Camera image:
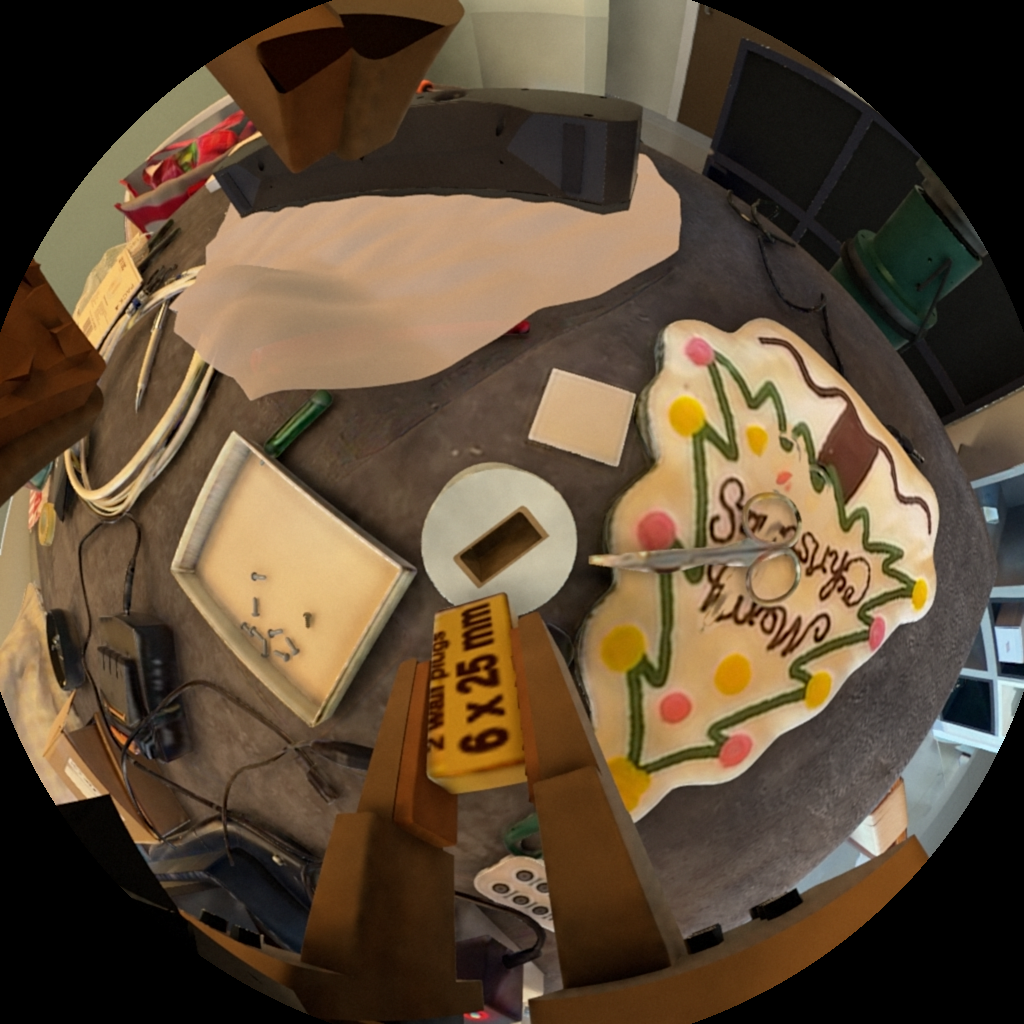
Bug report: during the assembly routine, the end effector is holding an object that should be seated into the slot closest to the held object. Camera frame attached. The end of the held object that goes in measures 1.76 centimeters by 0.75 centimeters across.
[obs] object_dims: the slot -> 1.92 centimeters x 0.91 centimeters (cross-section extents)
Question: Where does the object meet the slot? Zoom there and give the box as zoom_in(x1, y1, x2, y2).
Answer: zoom_in(140, 460, 610, 930)
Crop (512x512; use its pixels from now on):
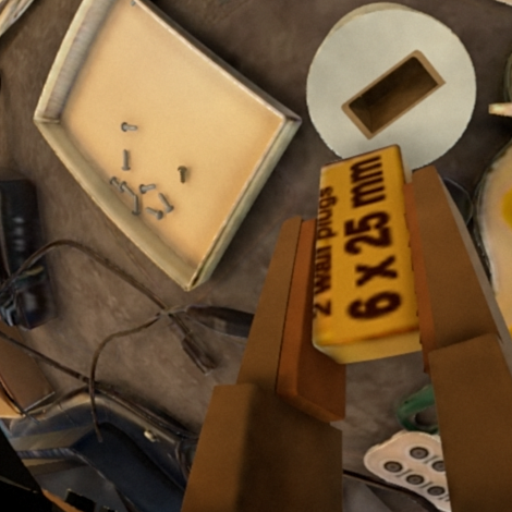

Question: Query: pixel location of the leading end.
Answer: (365, 164)

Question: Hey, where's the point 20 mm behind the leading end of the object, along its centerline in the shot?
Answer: (368, 237)

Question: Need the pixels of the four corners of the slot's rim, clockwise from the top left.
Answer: (346, 105), (415, 53), (438, 84), (371, 134)

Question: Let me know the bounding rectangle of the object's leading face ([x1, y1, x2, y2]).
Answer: [320, 139, 410, 186]

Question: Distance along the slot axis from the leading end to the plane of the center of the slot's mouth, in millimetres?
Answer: 9.4 mm

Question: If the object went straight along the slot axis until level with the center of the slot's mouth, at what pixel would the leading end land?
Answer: (364, 147)

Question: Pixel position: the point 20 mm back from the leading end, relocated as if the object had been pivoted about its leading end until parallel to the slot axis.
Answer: (368, 214)

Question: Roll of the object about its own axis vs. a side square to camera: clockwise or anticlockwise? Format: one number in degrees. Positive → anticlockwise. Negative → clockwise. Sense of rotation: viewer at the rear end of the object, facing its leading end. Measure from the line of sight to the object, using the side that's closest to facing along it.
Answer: +19

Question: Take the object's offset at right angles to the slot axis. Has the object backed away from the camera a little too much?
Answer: Yes

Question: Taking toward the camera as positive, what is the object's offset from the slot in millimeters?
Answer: -11.6 mm

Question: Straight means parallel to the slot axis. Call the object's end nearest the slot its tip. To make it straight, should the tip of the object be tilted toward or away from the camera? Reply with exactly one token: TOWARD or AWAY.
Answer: AWAY

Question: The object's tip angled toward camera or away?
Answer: toward

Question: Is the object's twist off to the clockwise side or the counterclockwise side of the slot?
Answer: clockwise

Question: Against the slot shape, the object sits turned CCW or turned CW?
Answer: CW

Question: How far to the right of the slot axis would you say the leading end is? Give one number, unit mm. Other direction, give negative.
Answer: -8.2

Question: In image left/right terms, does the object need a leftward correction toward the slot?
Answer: No

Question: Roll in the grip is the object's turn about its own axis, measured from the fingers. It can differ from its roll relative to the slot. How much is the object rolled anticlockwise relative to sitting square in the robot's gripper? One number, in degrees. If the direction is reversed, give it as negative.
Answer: -7
